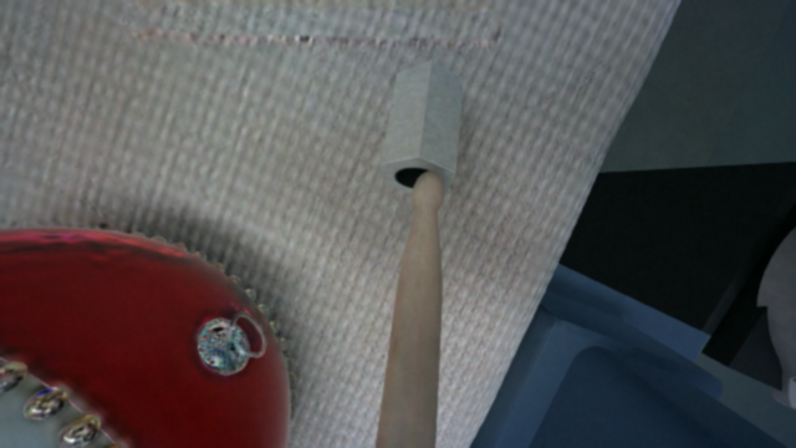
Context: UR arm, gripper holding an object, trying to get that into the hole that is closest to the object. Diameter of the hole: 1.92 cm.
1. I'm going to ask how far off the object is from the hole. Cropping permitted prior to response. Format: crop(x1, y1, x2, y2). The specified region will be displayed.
crop(330, 120, 510, 300)
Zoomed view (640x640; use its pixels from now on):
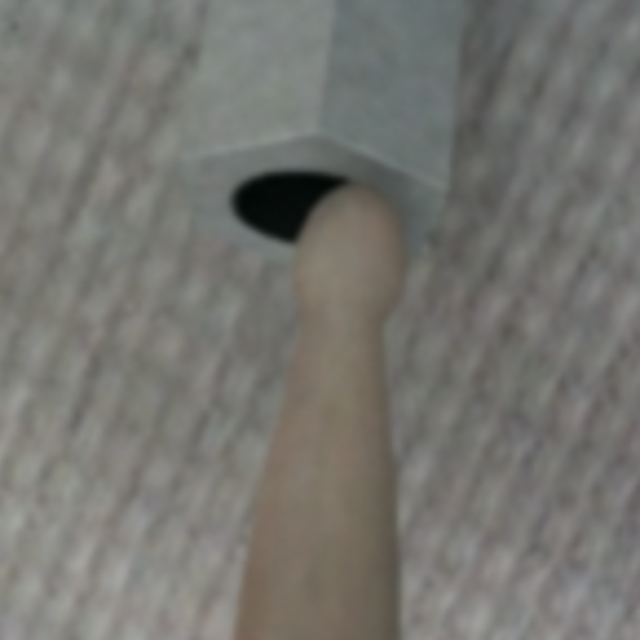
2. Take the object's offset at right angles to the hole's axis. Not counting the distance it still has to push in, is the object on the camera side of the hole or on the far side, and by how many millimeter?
On the camera side, 6.5 mm.
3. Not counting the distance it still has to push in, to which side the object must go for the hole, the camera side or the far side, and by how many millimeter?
To the far side, 6.5 mm.
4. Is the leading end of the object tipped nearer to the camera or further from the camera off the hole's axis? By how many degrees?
further, 13°
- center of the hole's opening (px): [310, 211]
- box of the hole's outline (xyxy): [236, 173, 385, 245]
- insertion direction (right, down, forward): [0.14, -0.94, 0.33]
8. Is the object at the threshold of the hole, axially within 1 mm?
yes
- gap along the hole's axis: 0.5 mm
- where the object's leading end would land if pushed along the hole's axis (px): [358, 191]
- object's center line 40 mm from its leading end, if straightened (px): [321, 517]
